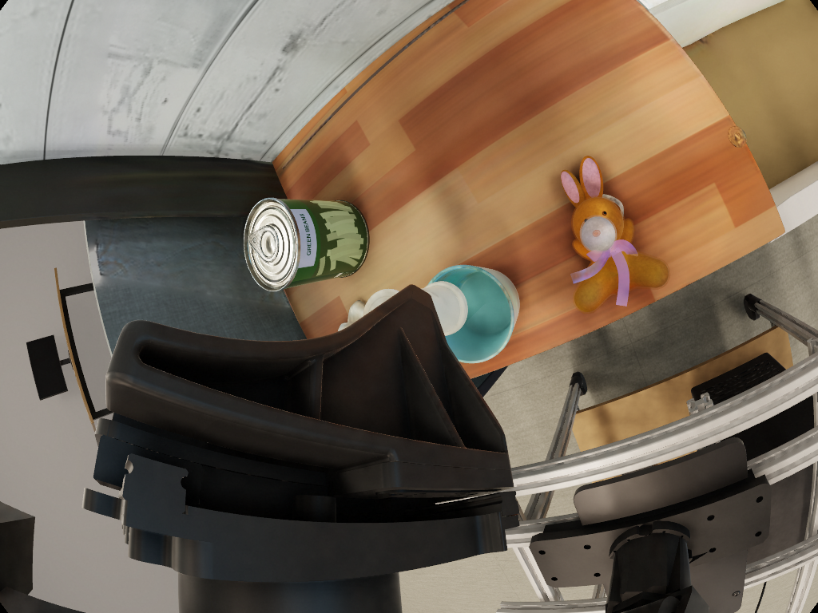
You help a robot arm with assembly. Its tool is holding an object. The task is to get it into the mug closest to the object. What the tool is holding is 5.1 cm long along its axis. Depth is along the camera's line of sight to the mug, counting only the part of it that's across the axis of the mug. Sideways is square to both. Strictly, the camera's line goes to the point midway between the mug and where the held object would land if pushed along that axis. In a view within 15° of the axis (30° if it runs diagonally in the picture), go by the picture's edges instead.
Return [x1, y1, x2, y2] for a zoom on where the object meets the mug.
[330, 200, 560, 430]
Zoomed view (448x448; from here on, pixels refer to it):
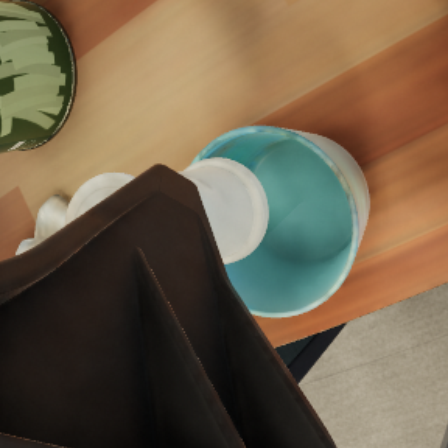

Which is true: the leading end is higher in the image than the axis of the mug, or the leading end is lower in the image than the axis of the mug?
higher

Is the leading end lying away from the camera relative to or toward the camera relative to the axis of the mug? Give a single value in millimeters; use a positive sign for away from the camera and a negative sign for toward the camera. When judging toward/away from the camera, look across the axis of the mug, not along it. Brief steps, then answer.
Leading end at [221, 209], mug at [262, 224]
Gap along the axis ≈ 14.1 mm
Pushed straight in, it lands at [242, 200]
Its miss has a component of 6.4 px away from the camera
Scale that way ≈ 3.0 px/mm
Offset = 6.4 / 3.0 = 2.1 mm
=> 2.1

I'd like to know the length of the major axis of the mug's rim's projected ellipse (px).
185 px

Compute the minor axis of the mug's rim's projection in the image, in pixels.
165 px

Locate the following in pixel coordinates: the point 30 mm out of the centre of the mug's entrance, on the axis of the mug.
[217, 250]

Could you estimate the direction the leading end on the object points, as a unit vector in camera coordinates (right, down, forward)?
[0.54, -0.13, 0.83]

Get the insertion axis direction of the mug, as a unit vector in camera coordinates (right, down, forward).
[0.52, -0.20, 0.83]

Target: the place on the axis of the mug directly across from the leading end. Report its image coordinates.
[242, 236]

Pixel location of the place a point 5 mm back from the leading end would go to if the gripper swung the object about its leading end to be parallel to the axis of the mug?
[213, 213]
